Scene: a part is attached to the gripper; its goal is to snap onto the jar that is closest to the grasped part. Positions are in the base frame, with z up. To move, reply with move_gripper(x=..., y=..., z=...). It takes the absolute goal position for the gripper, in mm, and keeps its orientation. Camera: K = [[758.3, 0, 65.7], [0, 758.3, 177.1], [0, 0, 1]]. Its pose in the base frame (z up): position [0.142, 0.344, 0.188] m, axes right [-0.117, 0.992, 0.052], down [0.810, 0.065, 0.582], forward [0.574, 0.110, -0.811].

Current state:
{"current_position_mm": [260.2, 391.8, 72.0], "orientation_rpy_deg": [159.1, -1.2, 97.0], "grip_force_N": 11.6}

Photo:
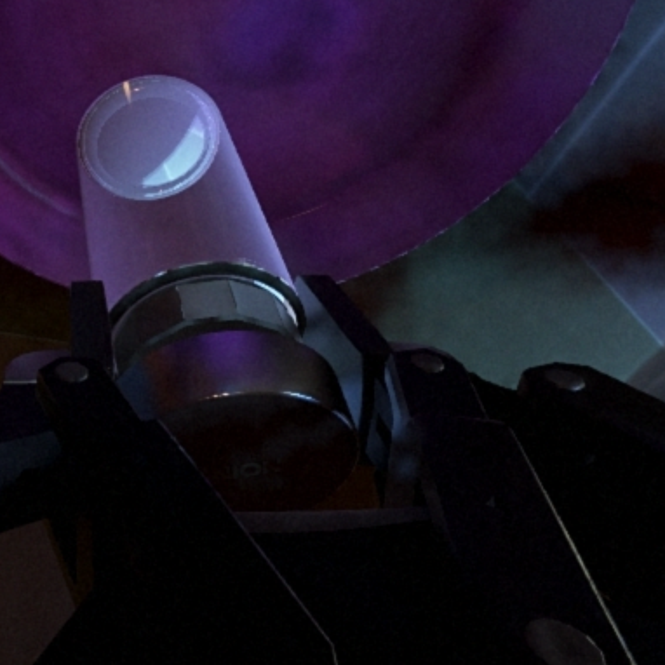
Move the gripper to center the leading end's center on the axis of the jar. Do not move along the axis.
move_gripper(x=262.3, y=392.7, z=72.0)
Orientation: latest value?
[159.1, -1.2, 97.0]
